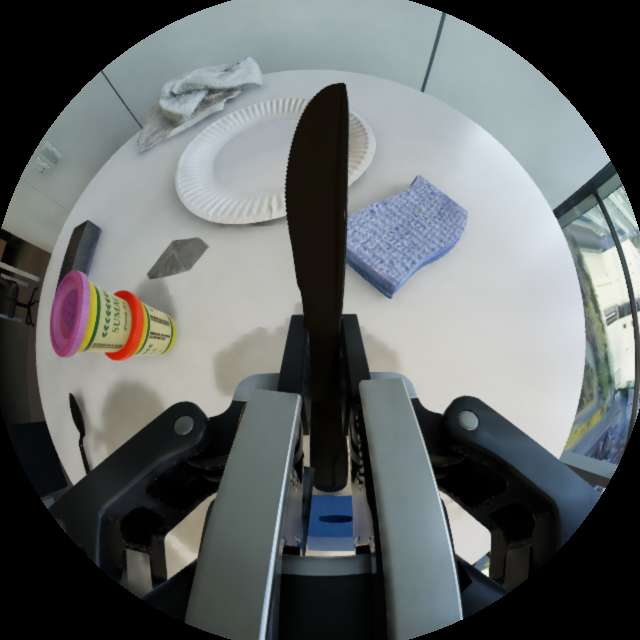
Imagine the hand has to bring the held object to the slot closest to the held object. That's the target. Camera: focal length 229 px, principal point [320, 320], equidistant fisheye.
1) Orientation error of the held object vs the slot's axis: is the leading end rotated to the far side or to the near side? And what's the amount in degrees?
1° to the far side
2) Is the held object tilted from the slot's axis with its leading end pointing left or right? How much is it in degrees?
1° right
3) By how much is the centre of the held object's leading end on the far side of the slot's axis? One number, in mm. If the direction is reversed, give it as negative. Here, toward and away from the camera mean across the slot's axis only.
7.0
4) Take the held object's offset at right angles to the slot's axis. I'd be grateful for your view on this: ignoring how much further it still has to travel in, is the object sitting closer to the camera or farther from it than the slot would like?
farther
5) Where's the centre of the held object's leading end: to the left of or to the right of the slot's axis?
Left
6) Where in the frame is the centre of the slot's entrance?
[335, 519]
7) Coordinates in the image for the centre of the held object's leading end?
[329, 491]
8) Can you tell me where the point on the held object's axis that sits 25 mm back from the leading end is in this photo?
[329, 467]
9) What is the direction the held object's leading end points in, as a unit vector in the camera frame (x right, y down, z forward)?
[0.03, 0.96, 0.29]
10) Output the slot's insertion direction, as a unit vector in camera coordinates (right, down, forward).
[0.01, 0.96, 0.28]
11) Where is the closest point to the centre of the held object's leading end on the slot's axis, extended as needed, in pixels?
[337, 501]
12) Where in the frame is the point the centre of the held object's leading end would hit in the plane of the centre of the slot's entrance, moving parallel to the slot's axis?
[328, 510]
